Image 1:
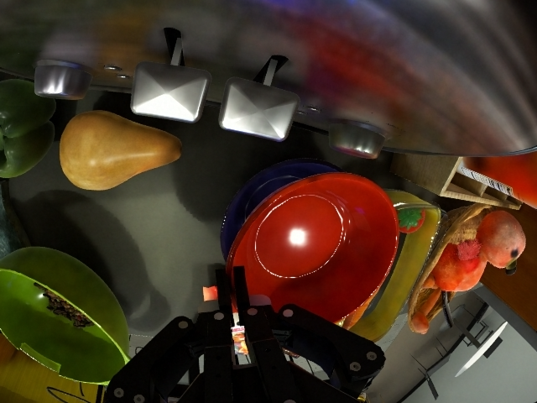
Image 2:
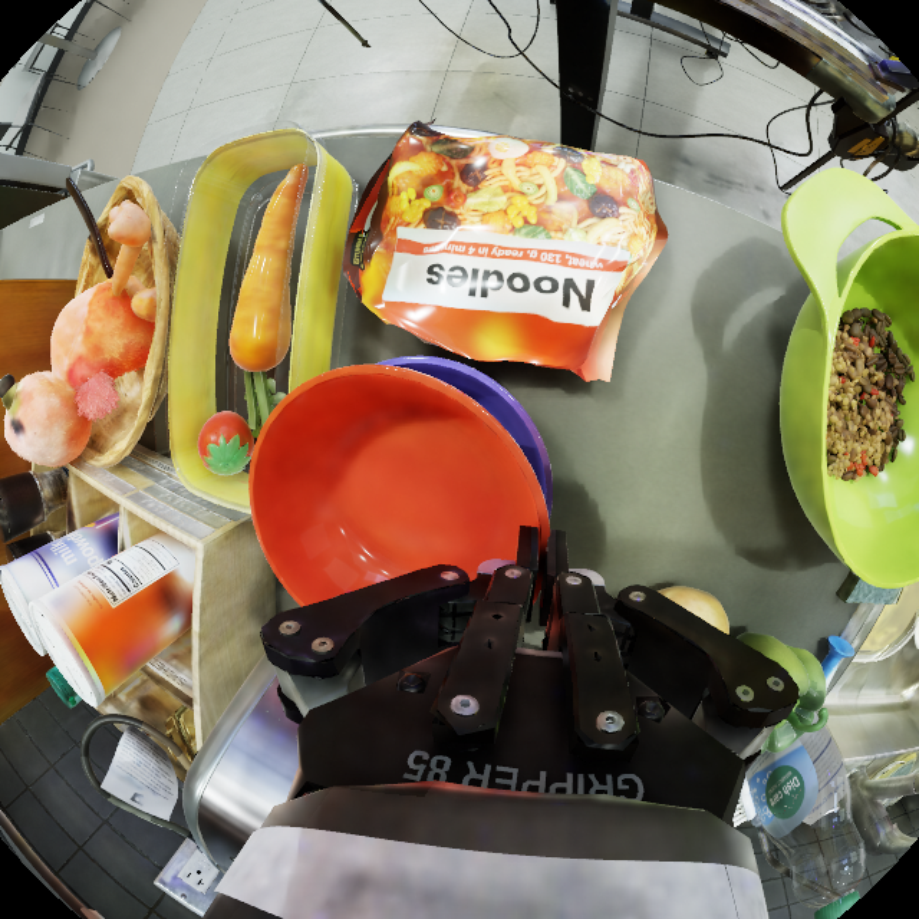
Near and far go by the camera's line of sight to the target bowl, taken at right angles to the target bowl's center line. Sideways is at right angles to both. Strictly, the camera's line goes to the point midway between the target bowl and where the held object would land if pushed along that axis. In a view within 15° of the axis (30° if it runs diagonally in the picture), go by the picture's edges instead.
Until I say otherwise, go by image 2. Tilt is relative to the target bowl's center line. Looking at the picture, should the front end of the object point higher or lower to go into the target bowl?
lower
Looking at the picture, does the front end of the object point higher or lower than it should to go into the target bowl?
higher
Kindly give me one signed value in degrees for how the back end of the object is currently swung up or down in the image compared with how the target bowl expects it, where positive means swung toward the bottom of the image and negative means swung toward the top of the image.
+3°
